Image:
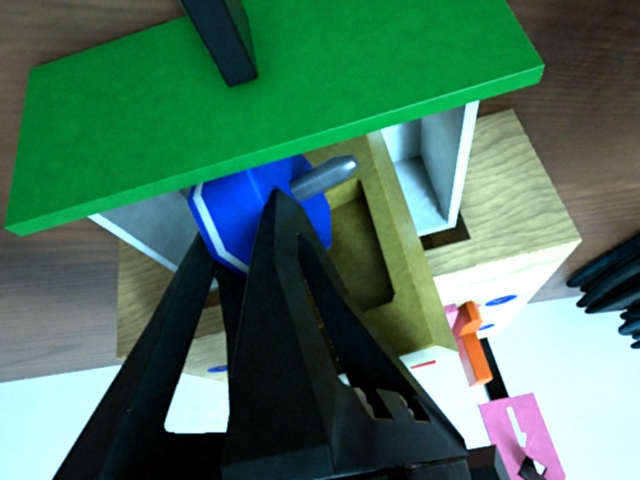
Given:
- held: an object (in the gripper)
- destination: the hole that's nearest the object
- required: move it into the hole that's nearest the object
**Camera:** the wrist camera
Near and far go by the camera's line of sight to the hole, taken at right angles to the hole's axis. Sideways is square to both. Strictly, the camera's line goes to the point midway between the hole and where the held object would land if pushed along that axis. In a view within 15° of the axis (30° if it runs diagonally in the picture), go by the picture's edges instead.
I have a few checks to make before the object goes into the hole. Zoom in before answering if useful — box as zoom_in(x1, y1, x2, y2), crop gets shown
zoom_in(210, 170, 460, 420)
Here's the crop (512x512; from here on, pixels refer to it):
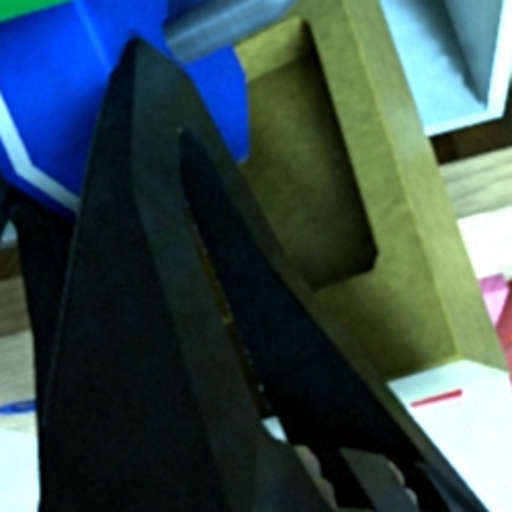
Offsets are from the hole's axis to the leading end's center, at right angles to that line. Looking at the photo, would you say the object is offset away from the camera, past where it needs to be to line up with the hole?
Yes
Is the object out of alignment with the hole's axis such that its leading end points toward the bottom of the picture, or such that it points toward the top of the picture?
down
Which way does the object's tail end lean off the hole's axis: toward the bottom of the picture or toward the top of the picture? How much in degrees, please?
up, 10 degrees
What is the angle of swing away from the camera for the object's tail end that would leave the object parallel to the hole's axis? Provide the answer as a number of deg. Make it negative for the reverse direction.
-12
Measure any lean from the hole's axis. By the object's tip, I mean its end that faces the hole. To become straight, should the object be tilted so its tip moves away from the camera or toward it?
It should be tilted so its tip moves away from the camera.
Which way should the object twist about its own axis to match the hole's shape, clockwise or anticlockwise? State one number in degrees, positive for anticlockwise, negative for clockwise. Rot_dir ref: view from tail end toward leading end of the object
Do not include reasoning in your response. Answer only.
3
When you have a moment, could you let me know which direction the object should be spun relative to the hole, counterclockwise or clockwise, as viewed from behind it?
Counterclockwise
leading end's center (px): (191, 141)
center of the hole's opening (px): (262, 164)
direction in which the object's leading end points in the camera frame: [0.56, 0.51, 0.66]
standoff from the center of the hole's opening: 3 mm
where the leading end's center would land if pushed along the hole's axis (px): (200, 146)
